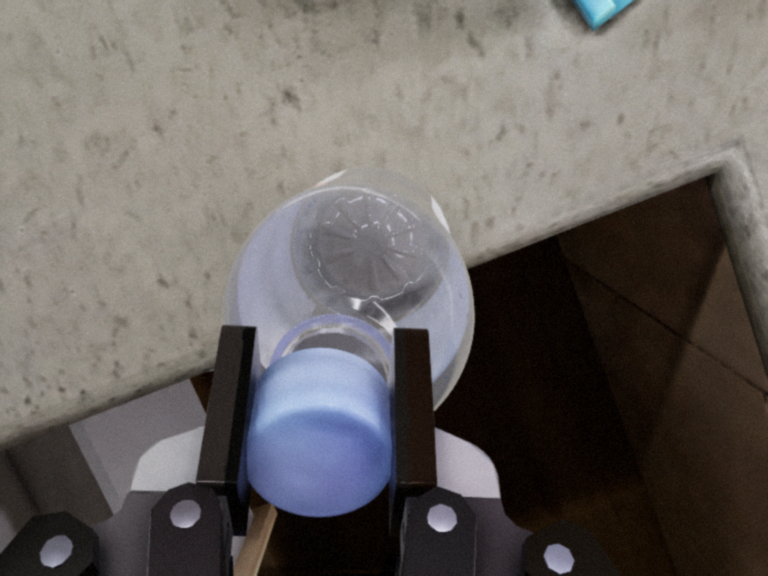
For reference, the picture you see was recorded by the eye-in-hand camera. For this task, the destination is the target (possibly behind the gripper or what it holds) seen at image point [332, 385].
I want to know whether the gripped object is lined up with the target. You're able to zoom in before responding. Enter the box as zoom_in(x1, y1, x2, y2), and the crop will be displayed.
zoom_in(210, 280, 420, 490)
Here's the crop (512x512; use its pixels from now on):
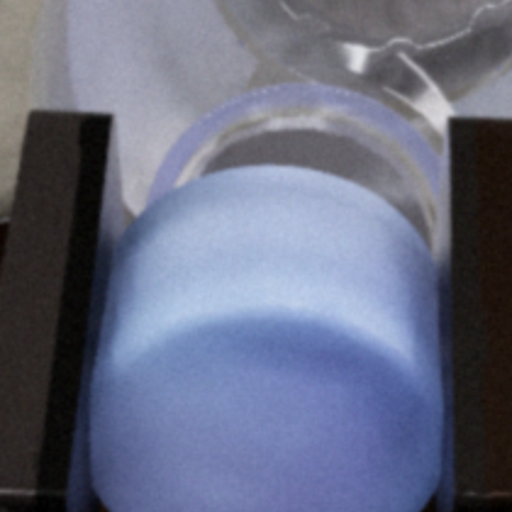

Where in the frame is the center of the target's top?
(299, 257)

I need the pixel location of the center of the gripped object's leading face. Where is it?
(273, 304)

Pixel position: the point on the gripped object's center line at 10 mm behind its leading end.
(268, 379)

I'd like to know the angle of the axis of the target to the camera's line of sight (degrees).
20

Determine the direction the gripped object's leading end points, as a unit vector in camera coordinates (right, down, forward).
[-0.03, -0.49, 0.87]

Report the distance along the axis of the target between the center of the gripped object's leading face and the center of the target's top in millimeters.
6.0 mm

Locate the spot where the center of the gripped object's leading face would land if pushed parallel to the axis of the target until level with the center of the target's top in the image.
(279, 281)

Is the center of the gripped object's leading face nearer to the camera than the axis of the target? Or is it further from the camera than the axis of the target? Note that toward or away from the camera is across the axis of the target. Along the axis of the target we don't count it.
further

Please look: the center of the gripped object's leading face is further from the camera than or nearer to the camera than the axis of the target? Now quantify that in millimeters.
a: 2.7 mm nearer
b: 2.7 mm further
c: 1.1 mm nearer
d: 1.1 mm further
b

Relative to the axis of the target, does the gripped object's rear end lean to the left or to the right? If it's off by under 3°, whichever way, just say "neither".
right

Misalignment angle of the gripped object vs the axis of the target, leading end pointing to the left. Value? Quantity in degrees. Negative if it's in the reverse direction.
7

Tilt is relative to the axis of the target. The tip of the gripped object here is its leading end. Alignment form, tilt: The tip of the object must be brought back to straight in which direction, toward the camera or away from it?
The tip must be brought back 17° away from the camera.
